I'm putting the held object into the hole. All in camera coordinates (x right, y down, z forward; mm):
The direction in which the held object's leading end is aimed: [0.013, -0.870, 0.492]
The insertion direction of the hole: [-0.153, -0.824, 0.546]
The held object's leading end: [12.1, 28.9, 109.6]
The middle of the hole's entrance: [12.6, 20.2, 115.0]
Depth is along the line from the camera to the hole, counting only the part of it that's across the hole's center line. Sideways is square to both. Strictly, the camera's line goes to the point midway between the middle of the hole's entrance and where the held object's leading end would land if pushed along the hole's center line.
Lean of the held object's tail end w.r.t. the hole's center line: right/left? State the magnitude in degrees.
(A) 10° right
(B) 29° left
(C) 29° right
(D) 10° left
D

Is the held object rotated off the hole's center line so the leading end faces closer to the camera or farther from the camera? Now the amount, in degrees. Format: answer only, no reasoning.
2° closer

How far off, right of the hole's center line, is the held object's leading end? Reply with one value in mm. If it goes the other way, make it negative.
-2.1
